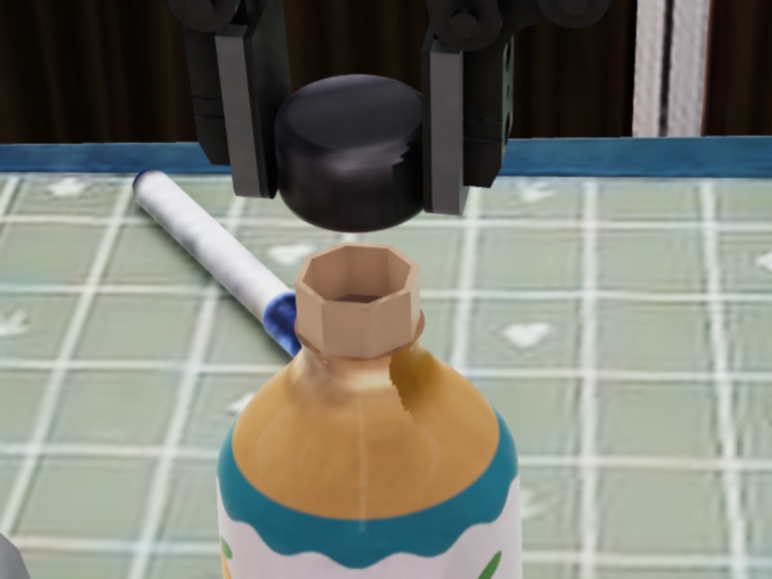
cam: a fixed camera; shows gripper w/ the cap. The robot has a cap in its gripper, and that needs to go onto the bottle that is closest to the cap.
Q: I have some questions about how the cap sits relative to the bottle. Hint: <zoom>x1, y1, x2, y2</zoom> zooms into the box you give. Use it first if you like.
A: <zoom>170, 0, 580, 410</zoom>
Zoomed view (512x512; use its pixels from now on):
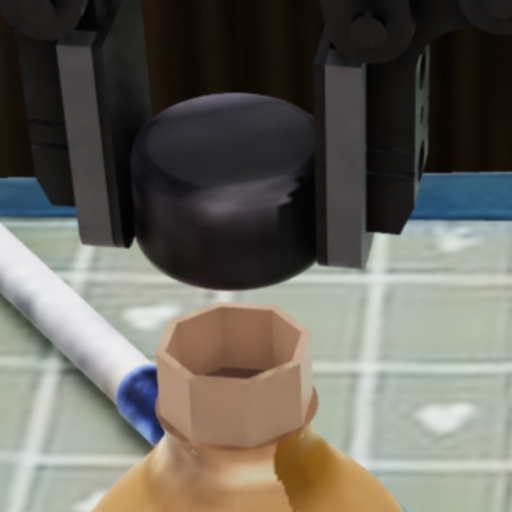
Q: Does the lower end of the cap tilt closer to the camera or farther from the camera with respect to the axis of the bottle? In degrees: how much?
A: farther, 4°
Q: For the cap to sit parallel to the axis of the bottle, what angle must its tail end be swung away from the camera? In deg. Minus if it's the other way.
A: 4
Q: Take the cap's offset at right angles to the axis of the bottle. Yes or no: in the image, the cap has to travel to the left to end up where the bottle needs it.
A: Yes
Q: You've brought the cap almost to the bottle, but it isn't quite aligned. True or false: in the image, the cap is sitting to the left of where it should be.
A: False
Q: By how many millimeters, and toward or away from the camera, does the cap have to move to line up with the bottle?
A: 5 mm away from the camera.
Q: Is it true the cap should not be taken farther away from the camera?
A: No
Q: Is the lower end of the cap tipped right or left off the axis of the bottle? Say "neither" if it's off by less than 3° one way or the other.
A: neither
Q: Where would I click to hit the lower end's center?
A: [234, 239]
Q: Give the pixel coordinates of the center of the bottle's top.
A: [232, 341]
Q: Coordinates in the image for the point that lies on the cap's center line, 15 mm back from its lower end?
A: [232, 155]
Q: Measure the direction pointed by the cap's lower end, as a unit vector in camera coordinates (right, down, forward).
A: [0.02, 0.80, 0.60]
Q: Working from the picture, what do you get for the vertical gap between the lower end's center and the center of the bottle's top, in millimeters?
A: 21 mm
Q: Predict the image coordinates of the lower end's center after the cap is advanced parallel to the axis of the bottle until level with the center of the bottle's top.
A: [241, 357]
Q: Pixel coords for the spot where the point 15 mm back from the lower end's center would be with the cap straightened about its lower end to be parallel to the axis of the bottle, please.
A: [230, 152]
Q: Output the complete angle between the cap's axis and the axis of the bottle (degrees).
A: 4°
